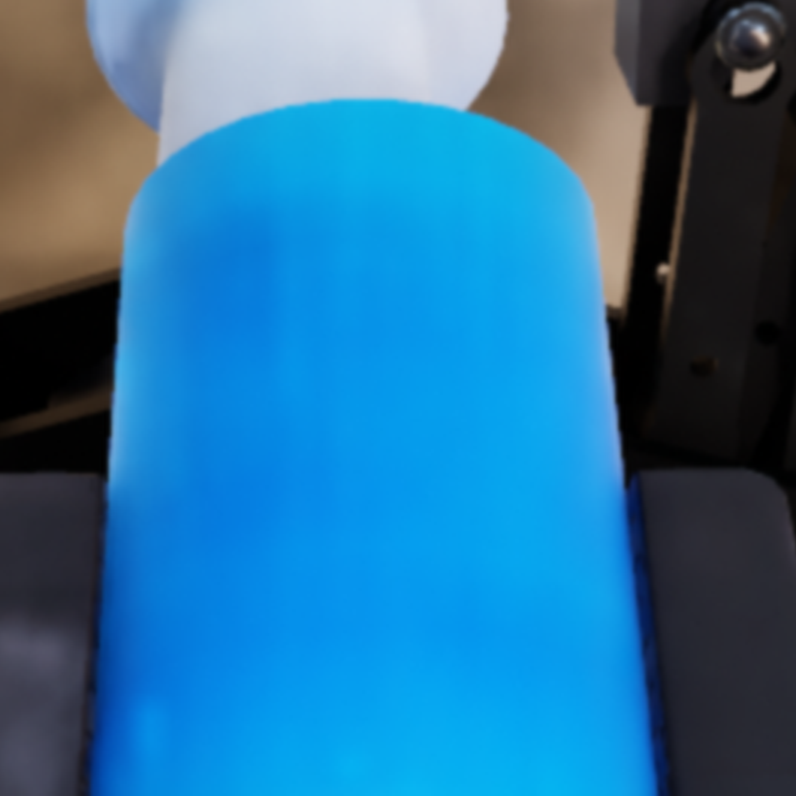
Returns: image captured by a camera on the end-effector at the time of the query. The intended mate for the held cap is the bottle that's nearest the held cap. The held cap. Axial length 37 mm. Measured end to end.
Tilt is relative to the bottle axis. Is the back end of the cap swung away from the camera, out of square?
Yes
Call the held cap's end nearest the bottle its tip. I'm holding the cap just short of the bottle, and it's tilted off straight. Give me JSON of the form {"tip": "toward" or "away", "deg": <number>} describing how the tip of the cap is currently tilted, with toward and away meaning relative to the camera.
{"tip": "toward", "deg": 10.4}
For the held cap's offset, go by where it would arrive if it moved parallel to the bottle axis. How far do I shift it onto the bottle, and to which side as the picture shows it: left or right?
3.5 mm to the left
